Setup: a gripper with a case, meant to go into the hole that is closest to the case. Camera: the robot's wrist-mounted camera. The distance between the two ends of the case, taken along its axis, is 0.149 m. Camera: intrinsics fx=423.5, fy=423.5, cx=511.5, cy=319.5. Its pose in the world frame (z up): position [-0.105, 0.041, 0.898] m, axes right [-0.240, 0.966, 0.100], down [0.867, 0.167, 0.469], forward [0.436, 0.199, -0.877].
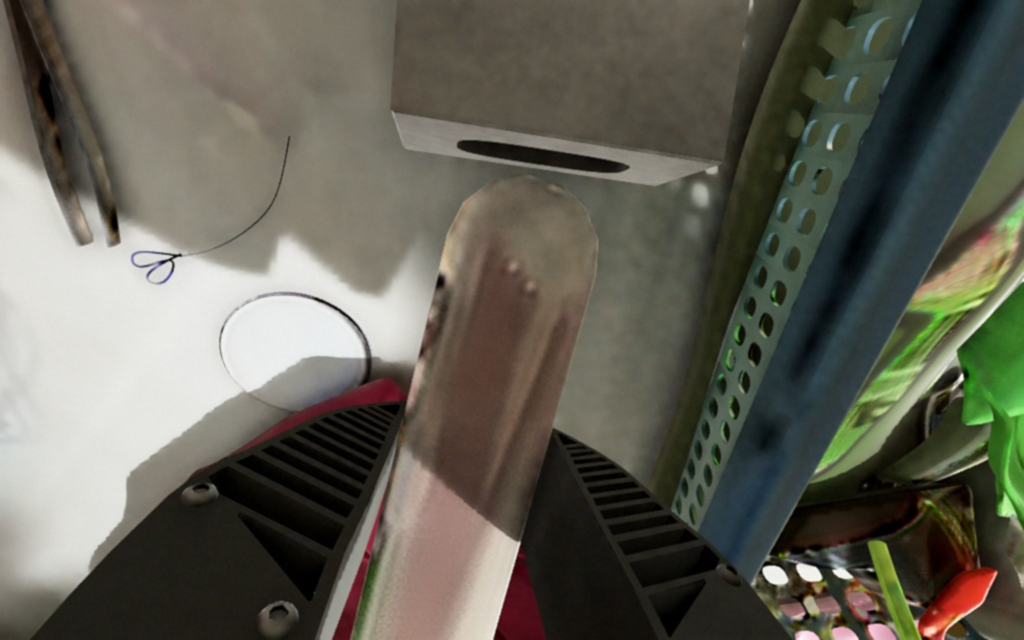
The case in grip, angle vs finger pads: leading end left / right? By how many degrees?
0 degrees
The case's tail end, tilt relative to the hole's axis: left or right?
left
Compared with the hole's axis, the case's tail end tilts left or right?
left
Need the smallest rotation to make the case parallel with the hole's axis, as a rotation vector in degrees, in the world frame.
[-3, -1, 8]
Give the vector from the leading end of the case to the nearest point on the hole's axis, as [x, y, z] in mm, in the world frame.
[0.0, -0.2, 0.0]
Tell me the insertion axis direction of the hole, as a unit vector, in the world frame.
[-0.94, -0.09, -0.34]
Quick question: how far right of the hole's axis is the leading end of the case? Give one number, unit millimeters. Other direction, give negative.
0.2
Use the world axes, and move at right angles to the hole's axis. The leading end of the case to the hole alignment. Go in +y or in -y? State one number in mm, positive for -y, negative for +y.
0.2
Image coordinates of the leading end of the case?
(542, 180)
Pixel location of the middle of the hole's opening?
(544, 157)
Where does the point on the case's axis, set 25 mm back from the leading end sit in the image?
(513, 293)
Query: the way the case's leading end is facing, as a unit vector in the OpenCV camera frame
[0.25, -0.96, -0.12]
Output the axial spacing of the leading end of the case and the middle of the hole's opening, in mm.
4.7
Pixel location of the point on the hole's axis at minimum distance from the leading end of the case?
(541, 180)
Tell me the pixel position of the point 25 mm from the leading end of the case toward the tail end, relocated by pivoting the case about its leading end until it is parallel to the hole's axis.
(529, 296)
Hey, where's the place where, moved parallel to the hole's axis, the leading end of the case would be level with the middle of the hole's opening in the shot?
(545, 158)
